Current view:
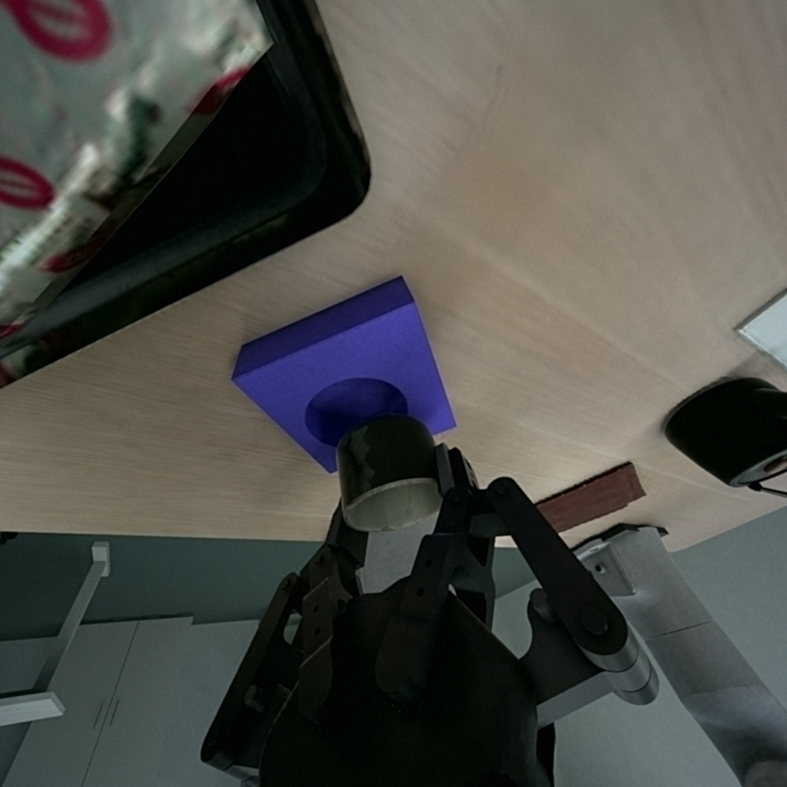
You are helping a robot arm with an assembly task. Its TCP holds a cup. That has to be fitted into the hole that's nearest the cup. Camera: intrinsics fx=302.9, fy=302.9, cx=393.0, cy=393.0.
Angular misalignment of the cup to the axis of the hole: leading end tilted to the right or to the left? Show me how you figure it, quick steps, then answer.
Leading end at [383, 439]
30 mm back along its center line: [393, 484]
If it were straight, that would be at [391, 483]
The difference has a component of 1.6 px to the right
At about 1.85 px/mm, that's 1.6 / 1.85 = 0.9 mm
Its rear end leans asin(0.9 / 30) = 2° that way, so its leading end points to the left
Answer: left

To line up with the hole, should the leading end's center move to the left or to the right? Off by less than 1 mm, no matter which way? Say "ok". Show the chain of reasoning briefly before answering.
Leading end at [383, 439], hole at [357, 416]
Gap along the axis ≈ 9.7 mm
Pushed straight in, it lands at [380, 427]
Its miss has a component of 20.6 px to the right
Scale that way ≈ 1.63 px/mm
Offset = 20.6 / 1.63 = 12.6 mm
Answer: left

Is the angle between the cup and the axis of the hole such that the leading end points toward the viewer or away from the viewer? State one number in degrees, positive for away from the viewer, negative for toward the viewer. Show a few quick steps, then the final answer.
Leading end at [383, 439]
30 mm back along its center line: [393, 484]
If it were straight, that would be at [391, 483]
The difference has a component of 1.6 px away from the viewer
At about 0.94 px/mm, that's 1.6 / 0.94 = 1.7 mm
Its rear end leans asin(1.7 / 30) = 3° that way, so its leading end points toward the viewer
Answer: -3

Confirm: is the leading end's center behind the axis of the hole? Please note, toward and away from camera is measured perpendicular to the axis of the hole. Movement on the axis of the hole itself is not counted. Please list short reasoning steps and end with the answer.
Leading end at [383, 439], hole at [357, 416]
Gap along the axis ≈ 9.7 mm
Pushed straight in, it lands at [380, 427]
Its miss has a component of 14.5 px away from the viewer
Scale that way ≈ 1.07 px/mm
Offset = 14.5 / 1.07 = 13.6 mm
Answer: yes
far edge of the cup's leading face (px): [385, 461]
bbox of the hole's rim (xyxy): [304, 377, 408, 448]
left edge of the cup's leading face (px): [340, 448]
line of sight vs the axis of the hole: 48°
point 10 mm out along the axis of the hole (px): [359, 429]
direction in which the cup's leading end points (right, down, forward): [-0.21, -0.71, 0.67]
